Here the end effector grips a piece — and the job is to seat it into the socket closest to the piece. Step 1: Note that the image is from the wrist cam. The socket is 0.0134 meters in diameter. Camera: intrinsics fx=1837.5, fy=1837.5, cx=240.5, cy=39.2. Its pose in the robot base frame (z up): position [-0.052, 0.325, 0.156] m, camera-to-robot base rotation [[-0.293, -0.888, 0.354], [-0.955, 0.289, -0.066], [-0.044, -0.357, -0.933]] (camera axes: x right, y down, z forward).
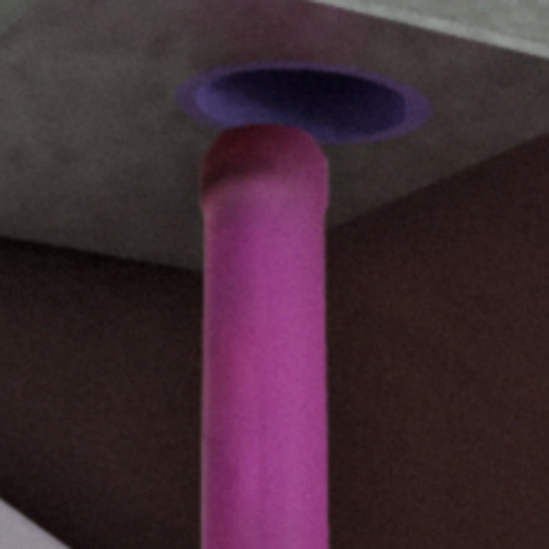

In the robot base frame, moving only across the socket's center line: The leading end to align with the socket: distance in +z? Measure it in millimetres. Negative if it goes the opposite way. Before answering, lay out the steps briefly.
Move right ≈ 2.3 mm, along [-0.36, -0.93, -0.04]
Move away from the camera ≈ 1.9 mm, along [0.02, 0.04, -1.00]
z: 2.3 × -0.04 + 1.9 × -1.0 = -2.0 mm
Final answer: -2.0
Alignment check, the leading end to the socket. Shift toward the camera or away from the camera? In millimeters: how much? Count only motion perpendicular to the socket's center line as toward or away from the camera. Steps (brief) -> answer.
Leading end at (263, 139), socket at (303, 105)
Gap along the axis ≈ 3.0 mm
Pushed straight in, it lands at (267, 93)
Its miss has a component of 10.1 px toward the camera
Scale that way ≈ 5.22 px/mm
Offset = 10.1 / 5.22 = 1.9 mm
Final answer: away, 1.9 mm
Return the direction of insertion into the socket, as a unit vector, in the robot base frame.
[0.93, -0.36, 0.00]
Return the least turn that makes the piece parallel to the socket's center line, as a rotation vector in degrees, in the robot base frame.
[0, 0, -4]
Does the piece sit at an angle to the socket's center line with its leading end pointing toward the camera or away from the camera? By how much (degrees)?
0°
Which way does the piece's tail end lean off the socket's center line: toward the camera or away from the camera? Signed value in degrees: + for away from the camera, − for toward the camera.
0
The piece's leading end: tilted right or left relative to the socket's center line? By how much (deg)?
left, 4°
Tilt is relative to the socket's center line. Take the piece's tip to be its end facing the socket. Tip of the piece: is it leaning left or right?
Left.
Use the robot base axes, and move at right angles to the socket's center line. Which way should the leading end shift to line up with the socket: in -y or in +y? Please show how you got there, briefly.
Move right ≈ 2.3 mm, along [-0.36, -0.93, -0.04]
Move away from the camera ≈ 1.9 mm, along [0.02, 0.04, -1.00]
y: 2.3 × -0.93 + 1.9 × 0.04 = -2.1 mm
Final answer: -y
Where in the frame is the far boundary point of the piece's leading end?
(263, 158)
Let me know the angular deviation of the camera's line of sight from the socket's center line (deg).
71°
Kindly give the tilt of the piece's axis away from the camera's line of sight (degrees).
72°
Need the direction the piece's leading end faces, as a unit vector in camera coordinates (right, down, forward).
[0.00, -0.93, 0.36]
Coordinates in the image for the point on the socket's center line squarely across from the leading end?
(300, 151)
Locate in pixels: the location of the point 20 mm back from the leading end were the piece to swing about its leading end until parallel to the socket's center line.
(241, 471)
